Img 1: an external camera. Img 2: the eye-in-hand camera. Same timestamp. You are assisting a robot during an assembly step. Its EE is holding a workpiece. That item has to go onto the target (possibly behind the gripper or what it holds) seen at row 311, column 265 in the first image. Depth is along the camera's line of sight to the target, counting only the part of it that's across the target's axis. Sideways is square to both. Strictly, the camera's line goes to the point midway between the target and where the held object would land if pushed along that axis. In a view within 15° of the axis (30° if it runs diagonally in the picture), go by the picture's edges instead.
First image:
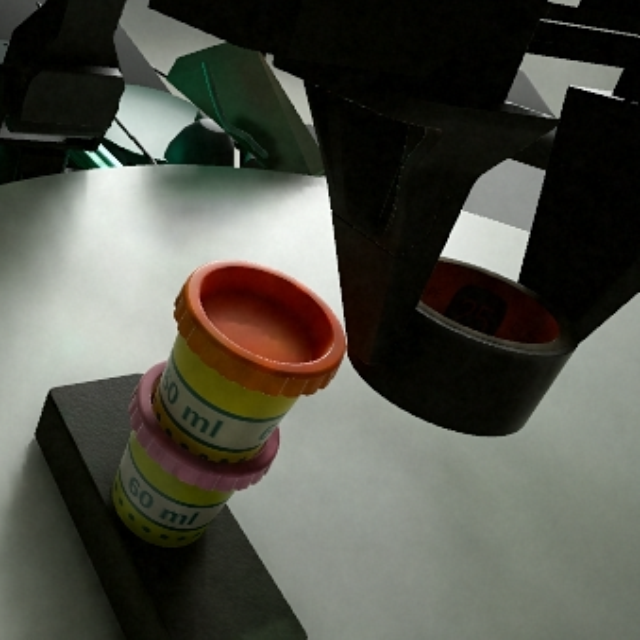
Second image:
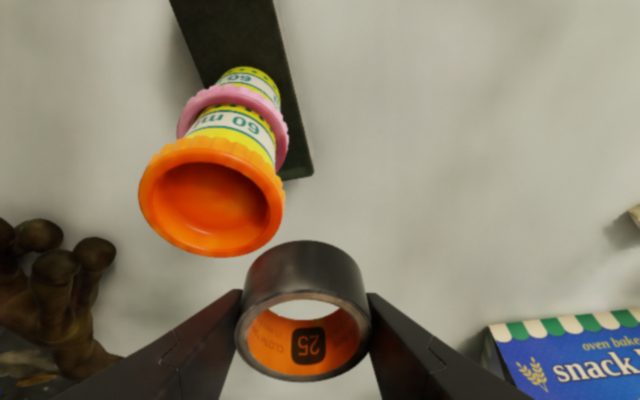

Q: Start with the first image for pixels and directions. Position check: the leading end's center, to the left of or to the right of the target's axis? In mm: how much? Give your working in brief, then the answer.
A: Leading end at (432, 377), target at (265, 311)
Gap along the axis ≈ 8.2 mm
Pushed straight on, it lands at (416, 397)
Its miss has a component of 172.8 px to the right
Scale that way ≈ 3.79 px/mm
Offset = 172.8 / 3.79 = 45.6 mm
Answer: 45.6 mm right
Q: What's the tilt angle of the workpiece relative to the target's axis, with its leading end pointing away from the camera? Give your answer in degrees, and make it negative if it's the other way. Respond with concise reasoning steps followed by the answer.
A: If it were straight, the workpiece would be seen about 57° from end-on
It's seen about 62° from end-on
Its rear end leans 62 - 57 = 5° further from the camera, so its leading end points nearer to the camera
Answer: -5
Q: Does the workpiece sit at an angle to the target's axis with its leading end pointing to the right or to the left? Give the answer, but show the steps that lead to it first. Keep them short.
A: Leading end at (432, 377)
20 mm back along its center line: (466, 316)
If it were straight, that would be at (475, 324)
The difference has a component of 11.1 px to the left
At about 4.48 px/mm, that's 11.1 / 4.48 = 2.5 mm
Its rear end leans asin(2.5 / 20) = 7° that way, so its leading end points to the right
Answer: right
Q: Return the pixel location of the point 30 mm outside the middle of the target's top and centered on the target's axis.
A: (309, 231)
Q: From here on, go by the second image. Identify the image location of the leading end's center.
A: (304, 286)
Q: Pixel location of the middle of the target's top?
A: (211, 211)
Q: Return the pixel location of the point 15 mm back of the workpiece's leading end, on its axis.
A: (303, 316)
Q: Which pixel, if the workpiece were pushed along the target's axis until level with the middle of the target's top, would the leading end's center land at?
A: (304, 270)
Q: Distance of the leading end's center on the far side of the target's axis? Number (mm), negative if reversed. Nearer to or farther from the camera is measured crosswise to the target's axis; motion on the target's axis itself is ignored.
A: +25.8
